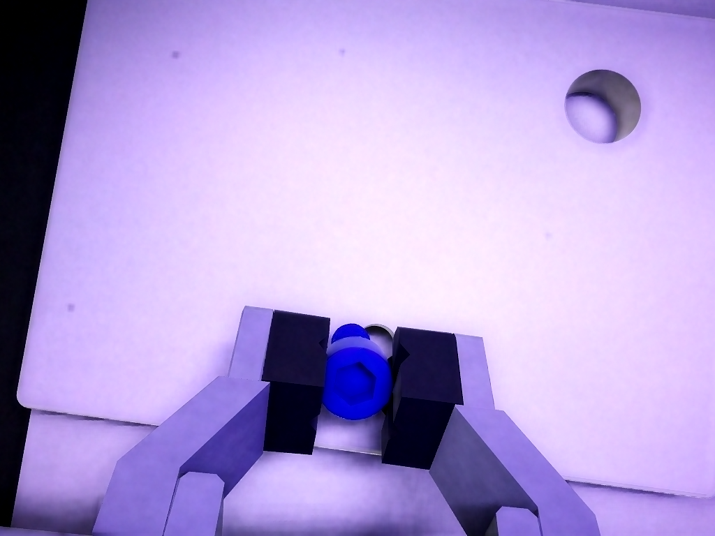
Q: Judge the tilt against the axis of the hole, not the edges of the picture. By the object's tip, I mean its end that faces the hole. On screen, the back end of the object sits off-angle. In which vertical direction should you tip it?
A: Up
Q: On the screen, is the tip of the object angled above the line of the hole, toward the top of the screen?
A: Yes
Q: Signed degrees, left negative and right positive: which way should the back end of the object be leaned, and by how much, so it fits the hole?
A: -2°
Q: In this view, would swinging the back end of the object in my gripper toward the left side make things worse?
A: No
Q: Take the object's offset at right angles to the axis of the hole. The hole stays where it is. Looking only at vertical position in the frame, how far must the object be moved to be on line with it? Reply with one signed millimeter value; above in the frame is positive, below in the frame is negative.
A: -0.7 mm
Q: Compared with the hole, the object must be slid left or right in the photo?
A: Right
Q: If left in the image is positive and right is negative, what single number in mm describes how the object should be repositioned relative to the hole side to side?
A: -5.4 mm
